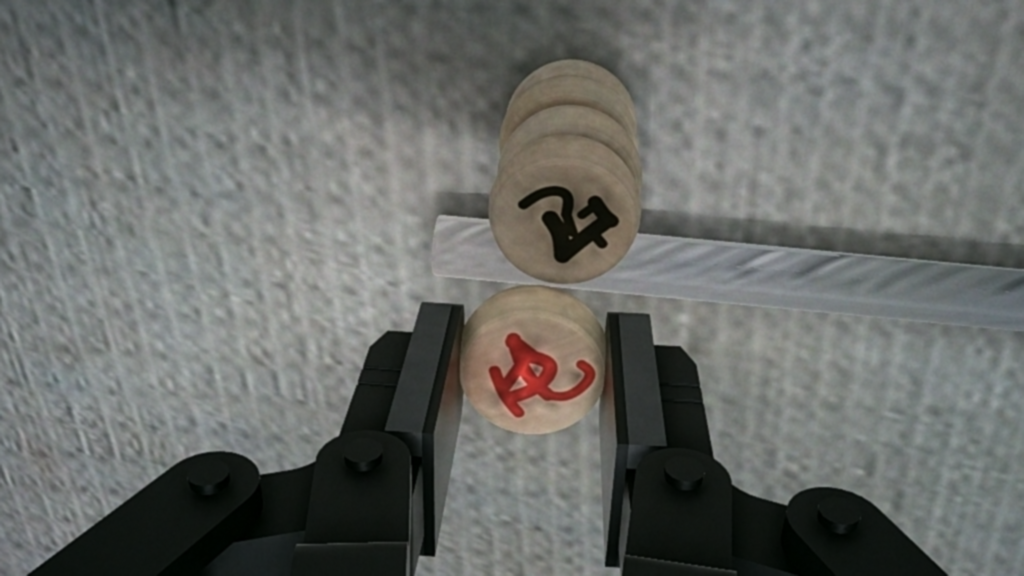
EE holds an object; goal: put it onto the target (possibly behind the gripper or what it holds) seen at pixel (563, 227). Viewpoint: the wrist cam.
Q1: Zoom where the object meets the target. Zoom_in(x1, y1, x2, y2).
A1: zoom_in(280, 130, 710, 560)
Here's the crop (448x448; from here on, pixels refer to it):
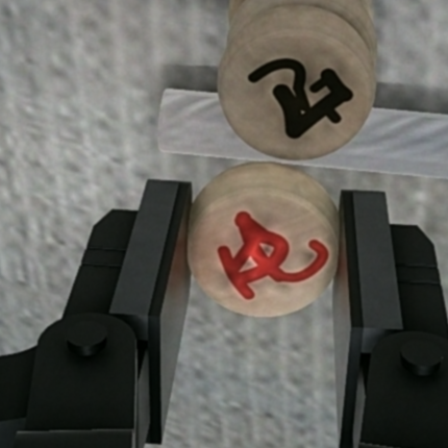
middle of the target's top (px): (295, 101)
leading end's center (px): (264, 221)
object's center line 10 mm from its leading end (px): (262, 254)
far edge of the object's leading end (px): (260, 281)
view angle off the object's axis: 31°
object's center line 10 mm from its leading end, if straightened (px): (261, 259)
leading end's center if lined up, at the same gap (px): (294, 113)
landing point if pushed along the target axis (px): (266, 208)

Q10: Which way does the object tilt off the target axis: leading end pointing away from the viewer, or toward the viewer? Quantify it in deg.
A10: 5° away

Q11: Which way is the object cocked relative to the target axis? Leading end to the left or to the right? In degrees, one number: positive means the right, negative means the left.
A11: 0

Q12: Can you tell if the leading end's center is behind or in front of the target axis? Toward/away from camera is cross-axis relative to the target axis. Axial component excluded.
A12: behind
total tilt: 5°
